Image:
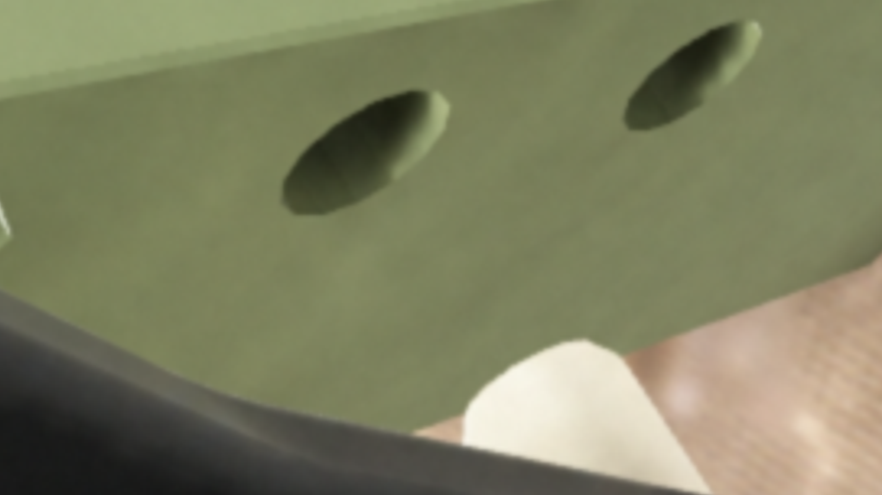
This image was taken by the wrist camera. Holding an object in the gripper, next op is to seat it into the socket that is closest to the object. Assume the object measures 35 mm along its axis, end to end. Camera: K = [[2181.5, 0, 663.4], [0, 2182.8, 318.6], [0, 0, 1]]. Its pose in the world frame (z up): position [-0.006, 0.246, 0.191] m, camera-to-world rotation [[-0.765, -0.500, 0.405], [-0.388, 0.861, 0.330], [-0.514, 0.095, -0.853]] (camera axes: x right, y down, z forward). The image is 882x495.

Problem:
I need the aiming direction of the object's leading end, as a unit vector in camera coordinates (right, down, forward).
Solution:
[-0.54, -0.81, 0.22]
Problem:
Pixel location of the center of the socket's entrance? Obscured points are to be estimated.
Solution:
(366, 154)
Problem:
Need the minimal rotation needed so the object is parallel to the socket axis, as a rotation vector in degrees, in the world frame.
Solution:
[0, 1, 2]
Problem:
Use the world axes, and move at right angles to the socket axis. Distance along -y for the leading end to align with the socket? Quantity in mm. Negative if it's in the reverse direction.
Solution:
-1
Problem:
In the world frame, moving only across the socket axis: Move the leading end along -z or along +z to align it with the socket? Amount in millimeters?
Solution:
-z, 1 mm
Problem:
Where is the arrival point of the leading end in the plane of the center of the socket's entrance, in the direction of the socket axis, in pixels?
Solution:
(363, 138)
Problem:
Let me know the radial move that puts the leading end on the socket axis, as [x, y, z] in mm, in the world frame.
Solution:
[0.5, 1.1, -1.3]
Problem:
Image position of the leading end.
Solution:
(522, 374)
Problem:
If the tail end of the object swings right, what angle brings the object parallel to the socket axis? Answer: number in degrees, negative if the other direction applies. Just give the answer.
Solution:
1
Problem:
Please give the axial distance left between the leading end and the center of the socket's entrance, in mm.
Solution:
13 mm
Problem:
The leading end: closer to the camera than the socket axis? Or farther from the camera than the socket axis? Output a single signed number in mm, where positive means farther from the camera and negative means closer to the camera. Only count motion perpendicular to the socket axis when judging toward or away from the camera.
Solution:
-2
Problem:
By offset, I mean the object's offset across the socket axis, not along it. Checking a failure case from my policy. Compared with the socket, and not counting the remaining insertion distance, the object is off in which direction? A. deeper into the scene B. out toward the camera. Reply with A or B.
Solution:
B
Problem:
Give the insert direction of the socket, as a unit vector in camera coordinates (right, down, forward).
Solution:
[-0.55, -0.80, 0.24]
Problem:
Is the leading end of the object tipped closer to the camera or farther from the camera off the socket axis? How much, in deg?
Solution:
Closer, 2°
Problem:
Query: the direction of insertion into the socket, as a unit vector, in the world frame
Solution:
[0.92, -0.39, 0.00]
